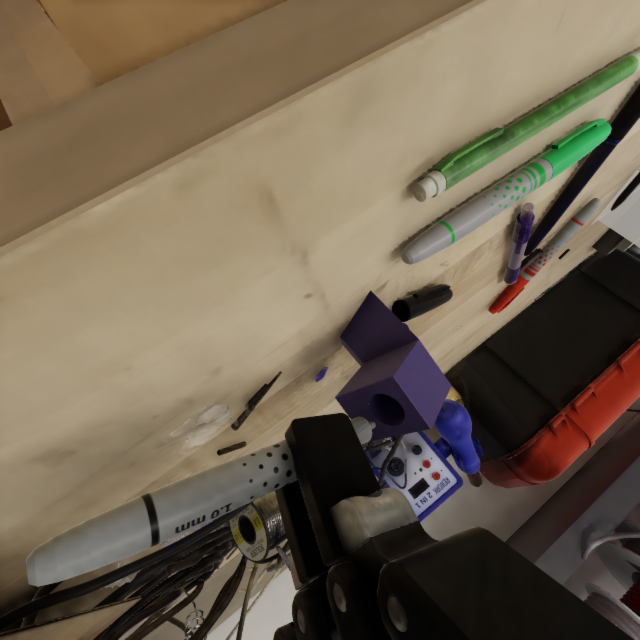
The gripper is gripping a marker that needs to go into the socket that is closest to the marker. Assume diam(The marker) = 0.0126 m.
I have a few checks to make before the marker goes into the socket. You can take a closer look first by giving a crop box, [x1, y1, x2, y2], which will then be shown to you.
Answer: [330, 360, 430, 460]
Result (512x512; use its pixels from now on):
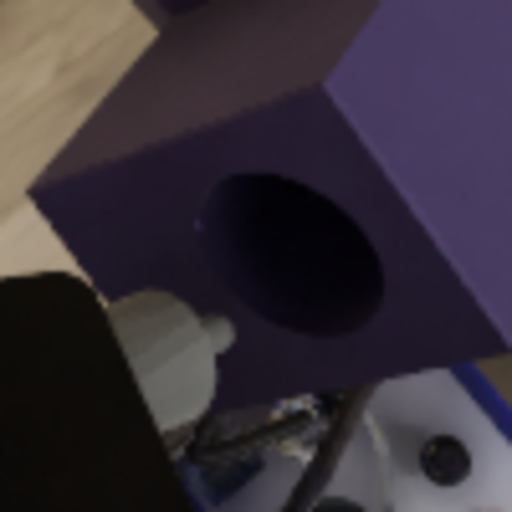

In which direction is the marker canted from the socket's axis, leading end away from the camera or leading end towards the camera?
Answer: away

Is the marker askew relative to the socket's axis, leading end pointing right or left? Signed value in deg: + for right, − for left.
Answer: 23

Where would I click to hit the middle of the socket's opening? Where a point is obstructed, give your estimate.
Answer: (287, 255)

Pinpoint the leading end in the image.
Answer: (227, 328)

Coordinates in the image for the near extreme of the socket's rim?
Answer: (326, 196)

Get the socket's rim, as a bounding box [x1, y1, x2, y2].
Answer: [197, 172, 384, 336]

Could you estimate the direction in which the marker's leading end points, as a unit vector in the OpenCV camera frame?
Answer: [0.77, -0.09, 0.64]

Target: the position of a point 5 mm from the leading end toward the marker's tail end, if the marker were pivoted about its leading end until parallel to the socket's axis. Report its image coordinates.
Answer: (198, 373)

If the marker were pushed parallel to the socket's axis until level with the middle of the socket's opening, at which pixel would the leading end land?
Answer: (274, 256)

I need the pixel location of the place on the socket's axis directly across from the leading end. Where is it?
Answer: (241, 328)
